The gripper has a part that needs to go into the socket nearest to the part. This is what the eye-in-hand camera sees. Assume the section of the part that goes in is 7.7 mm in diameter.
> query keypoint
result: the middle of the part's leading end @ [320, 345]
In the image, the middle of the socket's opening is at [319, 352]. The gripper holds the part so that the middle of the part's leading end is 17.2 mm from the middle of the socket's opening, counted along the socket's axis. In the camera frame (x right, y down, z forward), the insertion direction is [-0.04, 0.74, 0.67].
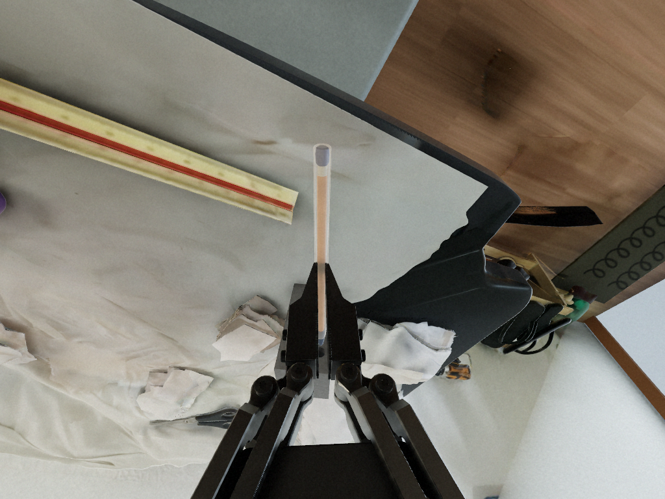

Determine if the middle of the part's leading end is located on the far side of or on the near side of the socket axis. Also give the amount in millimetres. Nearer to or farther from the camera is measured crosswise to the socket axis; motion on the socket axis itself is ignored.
near side, 4 mm
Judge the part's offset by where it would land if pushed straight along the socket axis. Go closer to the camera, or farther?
Farther.
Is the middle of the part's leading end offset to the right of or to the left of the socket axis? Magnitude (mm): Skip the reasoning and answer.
right, 1 mm
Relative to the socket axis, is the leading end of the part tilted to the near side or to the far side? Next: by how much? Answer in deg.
near side, 5.4 deg
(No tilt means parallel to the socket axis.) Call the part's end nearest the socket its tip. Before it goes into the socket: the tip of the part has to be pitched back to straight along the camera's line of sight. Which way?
Away from the lens
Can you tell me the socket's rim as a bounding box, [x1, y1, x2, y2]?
[314, 347, 325, 357]
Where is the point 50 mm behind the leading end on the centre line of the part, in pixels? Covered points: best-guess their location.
[321, 296]
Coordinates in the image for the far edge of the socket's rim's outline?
[319, 347]
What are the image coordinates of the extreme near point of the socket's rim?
[319, 357]
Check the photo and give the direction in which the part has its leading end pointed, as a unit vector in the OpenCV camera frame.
[-0.03, 0.80, 0.60]
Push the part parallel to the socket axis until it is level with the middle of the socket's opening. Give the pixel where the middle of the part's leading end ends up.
[320, 356]
